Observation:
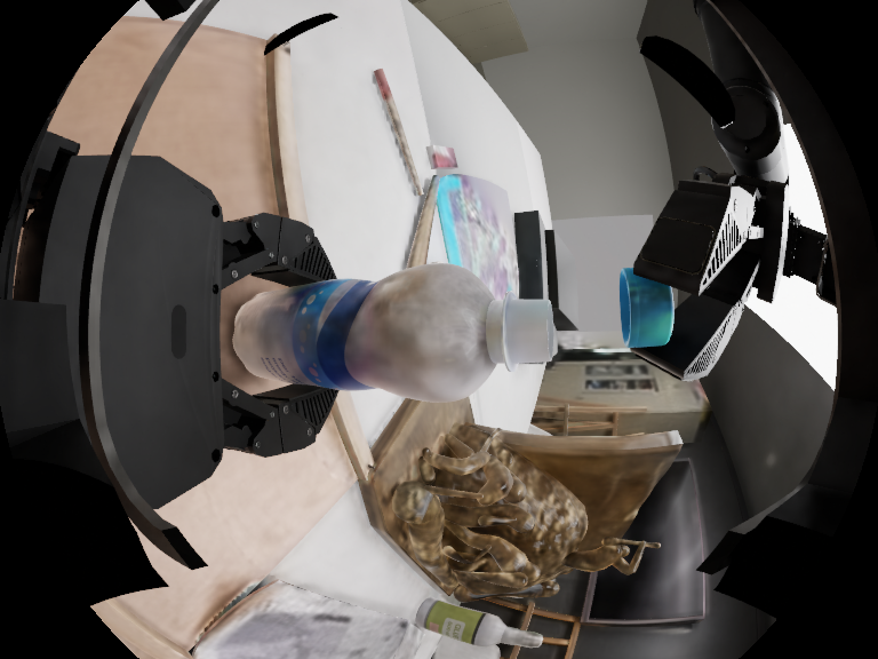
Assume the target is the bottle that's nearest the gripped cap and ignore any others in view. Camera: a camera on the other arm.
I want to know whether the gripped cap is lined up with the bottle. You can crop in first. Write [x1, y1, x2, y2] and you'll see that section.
[470, 190, 680, 400]
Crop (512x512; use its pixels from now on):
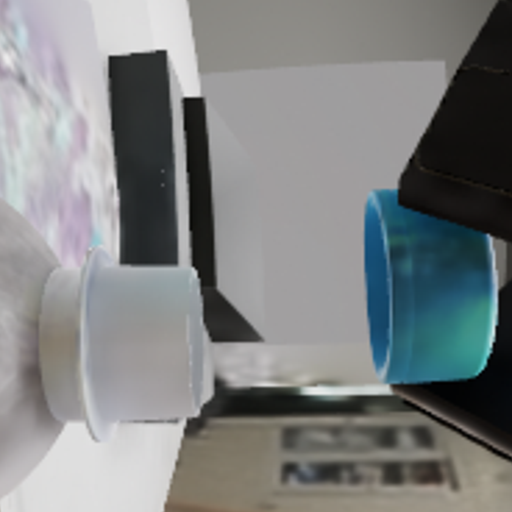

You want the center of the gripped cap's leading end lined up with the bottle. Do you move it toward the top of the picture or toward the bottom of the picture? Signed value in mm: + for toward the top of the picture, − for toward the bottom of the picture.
-8

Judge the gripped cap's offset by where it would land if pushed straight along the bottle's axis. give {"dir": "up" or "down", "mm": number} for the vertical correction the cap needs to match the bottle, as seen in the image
{"dir": "down", "mm": 8}

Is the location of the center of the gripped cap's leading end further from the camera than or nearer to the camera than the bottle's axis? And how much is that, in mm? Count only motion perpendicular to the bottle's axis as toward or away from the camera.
Unclear from this view: somewhere between 7 mm nearer and 11 mm further. A closer look or another angle would help.
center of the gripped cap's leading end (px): (376, 287)
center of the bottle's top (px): (197, 342)
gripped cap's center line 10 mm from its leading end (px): (434, 284)
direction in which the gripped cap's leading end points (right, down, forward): [-0.89, 0.04, 0.45]
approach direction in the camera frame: [-0.89, 0.02, 0.45]
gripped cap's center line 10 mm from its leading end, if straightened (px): (434, 285)
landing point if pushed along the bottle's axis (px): (195, 292)
